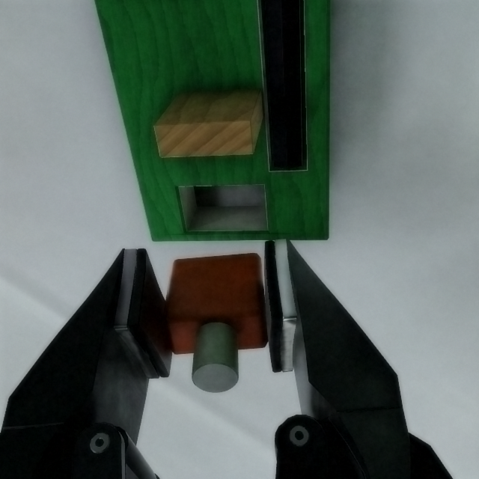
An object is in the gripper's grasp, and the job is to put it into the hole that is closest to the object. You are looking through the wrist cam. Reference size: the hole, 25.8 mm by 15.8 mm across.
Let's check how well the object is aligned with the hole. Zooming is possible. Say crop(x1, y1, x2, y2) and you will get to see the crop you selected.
crop(100, 110, 370, 380)
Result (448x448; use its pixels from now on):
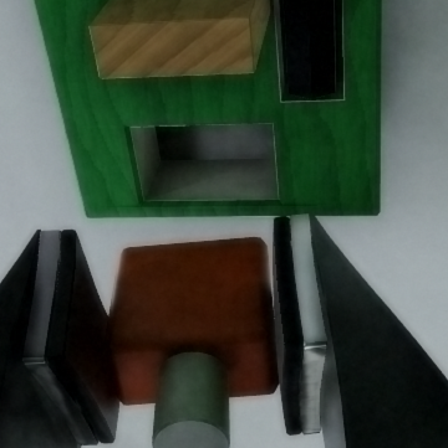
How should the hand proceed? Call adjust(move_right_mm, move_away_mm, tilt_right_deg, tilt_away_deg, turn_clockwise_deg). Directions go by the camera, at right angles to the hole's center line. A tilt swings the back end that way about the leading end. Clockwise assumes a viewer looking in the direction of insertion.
adjust(-3.5, -6.4, -8, 1, 0)
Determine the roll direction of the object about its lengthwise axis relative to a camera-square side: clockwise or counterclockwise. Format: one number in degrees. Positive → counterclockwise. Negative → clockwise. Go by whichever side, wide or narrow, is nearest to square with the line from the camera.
8
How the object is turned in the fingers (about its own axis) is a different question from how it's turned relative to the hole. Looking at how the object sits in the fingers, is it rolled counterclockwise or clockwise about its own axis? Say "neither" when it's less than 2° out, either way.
neither
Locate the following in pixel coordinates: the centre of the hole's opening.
[204, 166]
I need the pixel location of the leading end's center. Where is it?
[196, 268]
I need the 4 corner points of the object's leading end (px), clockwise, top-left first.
[120, 242], [263, 231], [268, 292], [133, 303]
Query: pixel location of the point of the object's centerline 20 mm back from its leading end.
[193, 355]
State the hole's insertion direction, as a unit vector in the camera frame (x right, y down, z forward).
[0.13, -0.56, 0.82]
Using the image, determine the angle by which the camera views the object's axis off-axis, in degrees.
39°
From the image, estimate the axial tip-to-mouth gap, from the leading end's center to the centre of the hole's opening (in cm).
2.11 cm
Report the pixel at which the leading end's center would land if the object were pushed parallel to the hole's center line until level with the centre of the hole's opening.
[215, 199]
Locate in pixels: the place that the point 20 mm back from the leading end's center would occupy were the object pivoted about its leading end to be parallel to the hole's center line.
[173, 353]
